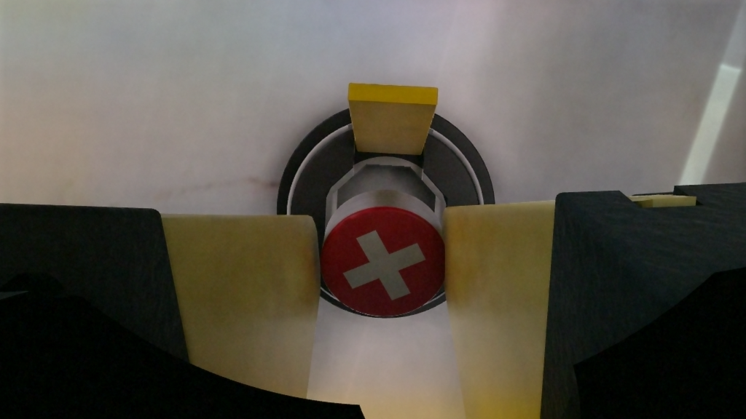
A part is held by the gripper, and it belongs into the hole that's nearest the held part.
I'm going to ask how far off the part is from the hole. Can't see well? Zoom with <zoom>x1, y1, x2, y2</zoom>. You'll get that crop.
<zoom>230, 109, 540, 419</zoom>
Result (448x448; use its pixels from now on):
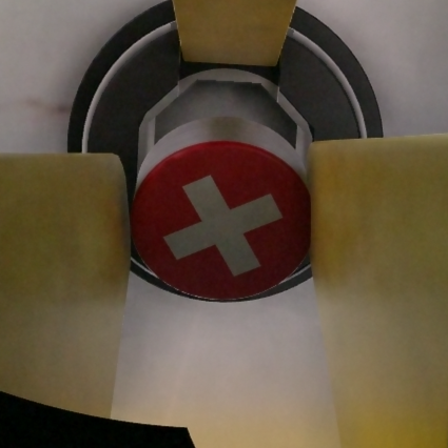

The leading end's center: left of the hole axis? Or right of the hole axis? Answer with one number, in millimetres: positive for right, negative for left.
0.0

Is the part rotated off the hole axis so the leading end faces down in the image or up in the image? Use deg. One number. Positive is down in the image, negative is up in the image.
-20

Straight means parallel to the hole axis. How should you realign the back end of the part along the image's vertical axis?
Tilt it up

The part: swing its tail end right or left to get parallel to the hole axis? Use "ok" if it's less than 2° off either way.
ok

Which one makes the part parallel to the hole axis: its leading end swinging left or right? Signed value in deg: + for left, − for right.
0
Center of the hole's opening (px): (223, 172)
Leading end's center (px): (222, 193)
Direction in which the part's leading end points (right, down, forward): [0.02, -0.45, 0.89]
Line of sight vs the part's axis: 30°
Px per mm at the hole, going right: 6.7

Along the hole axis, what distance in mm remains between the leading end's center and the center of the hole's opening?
Hard to tell from nearly end-on: about 7 to 20 mm. A side view would settle it.
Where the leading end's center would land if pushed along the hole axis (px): (223, 172)
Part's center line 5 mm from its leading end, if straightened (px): (222, 200)
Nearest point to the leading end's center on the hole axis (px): (222, 193)
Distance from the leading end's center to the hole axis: 0.0 mm
